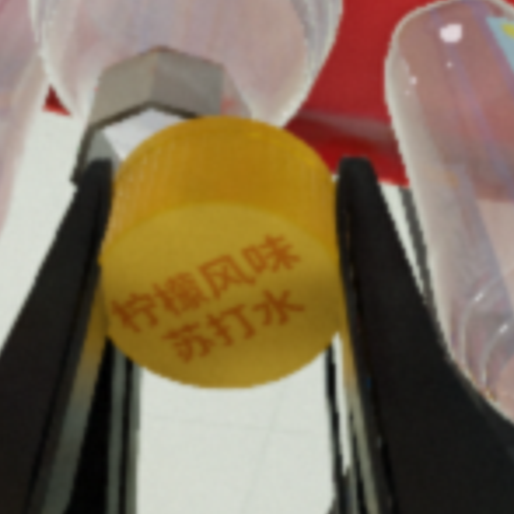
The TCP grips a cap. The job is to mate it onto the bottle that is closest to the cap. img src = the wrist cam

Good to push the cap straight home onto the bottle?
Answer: No. Swing the cap's rear end 4.1° to the far side, pivoting on its leading end. Shift the cap 9 mm left. Then slide it straight on.
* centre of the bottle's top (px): (160, 178)
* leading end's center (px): (224, 217)
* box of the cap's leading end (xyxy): [107, 115, 342, 305]
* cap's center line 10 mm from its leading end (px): (222, 261)
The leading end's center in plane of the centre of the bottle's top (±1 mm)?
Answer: no
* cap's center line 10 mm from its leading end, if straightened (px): (223, 266)
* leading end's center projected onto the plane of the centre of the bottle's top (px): (225, 184)
